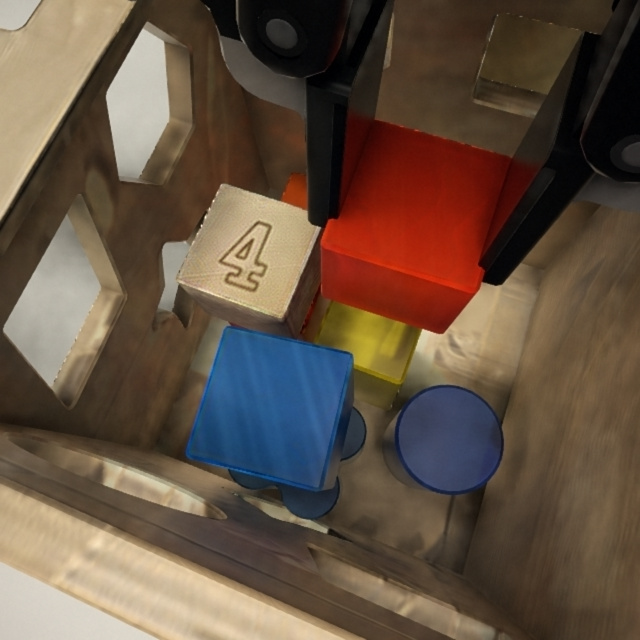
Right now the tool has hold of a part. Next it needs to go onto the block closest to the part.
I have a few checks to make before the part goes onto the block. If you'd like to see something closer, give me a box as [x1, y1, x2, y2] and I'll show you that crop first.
[220, 120, 540, 440]
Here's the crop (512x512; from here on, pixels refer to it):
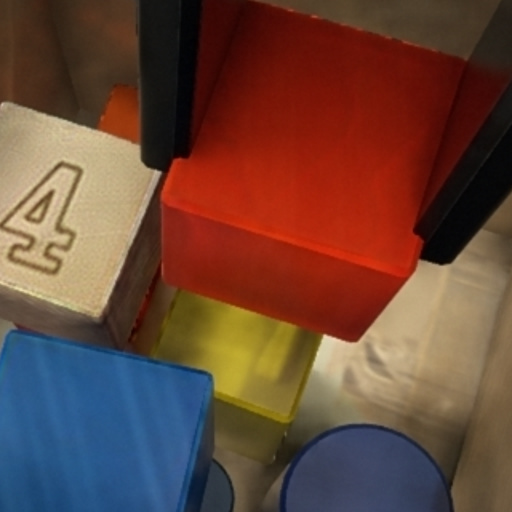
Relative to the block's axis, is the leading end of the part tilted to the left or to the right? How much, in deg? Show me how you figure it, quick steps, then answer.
Leading end at [286, 225]
20 mm back along its center line: [309, 157]
If it were straight, that would be at [300, 157]
The difference has a component of 9.3 px to the right
At about 8.41 px/mm, that's 9.3 / 8.41 = 1.1 mm
Its upper end leans asin(1.1 / 20) = 3° that way, so its leading end points to the left
=> 3° left
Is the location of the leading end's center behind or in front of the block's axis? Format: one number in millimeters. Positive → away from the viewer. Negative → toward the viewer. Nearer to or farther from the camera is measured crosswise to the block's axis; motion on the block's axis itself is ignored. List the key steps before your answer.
Leading end at [286, 225], block at [243, 325]
Gap along the axis ≈ 34.7 mm
Pushed straight on, it lands at [271, 302]
Its miss has a component of 26.8 px away from the viewer
Scale that way ≈ 5.25 px/mm
Offset = 26.8 / 5.25 = 5.1 mm
=> 5.1
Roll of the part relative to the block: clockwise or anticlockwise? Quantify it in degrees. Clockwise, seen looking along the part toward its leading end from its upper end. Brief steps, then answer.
Across its leading end, its midline runs from [191, 195] to [384, 254]
Matched to the block, that would run from [193, 191] to [382, 259]
So it's rolled about 3° anticlockwise
=> 3° anticlockwise
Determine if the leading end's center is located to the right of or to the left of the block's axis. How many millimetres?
4.3 mm right
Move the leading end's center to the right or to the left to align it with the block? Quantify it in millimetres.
4.3 mm left
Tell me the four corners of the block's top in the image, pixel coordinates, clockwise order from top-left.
[198, 232], [343, 282], [292, 425], [142, 369]
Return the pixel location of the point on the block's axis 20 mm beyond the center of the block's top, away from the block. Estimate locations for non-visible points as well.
[247, 288]
